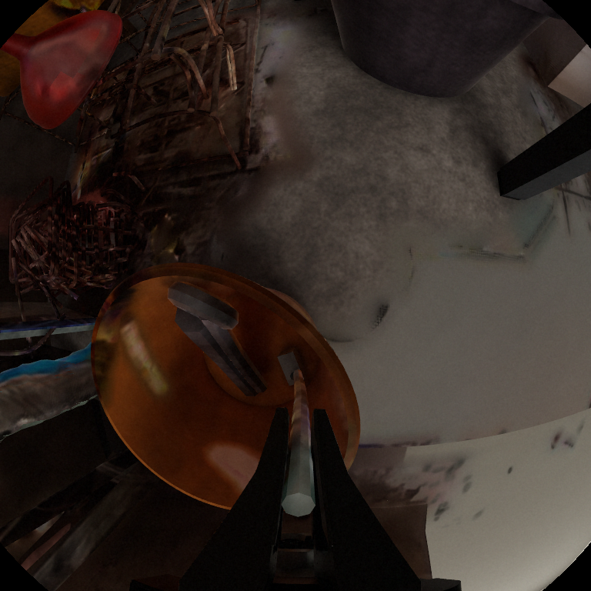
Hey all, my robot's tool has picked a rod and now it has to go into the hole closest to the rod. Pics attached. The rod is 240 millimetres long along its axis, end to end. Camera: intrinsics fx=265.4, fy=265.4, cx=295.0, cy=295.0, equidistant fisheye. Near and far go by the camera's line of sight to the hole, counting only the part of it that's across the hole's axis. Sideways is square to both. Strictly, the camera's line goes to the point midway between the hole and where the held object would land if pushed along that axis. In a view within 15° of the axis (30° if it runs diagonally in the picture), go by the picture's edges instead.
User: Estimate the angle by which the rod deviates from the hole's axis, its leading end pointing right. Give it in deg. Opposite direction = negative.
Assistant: -4
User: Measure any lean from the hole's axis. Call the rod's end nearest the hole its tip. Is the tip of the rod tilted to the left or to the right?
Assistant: The tip is tilted to the left.
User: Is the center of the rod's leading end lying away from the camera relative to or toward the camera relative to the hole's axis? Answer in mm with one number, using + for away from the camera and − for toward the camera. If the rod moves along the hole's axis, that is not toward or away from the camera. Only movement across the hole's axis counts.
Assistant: -6.2
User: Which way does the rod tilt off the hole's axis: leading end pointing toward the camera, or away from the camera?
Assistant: away
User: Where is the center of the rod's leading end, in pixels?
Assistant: (297, 373)
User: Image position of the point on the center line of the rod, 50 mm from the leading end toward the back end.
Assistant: (297, 382)
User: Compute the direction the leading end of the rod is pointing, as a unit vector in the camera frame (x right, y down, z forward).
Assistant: [0.01, 0.12, 0.99]
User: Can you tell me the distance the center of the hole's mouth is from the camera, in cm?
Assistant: 32.0 cm
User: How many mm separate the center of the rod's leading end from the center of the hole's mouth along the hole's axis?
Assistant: Unclear at this size: probably 0 to 29 mm. A closer look would settle it.
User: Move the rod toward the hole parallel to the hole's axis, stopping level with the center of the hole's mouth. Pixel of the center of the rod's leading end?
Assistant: (298, 372)
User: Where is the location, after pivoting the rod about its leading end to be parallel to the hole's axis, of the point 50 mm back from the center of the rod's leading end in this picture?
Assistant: (291, 389)
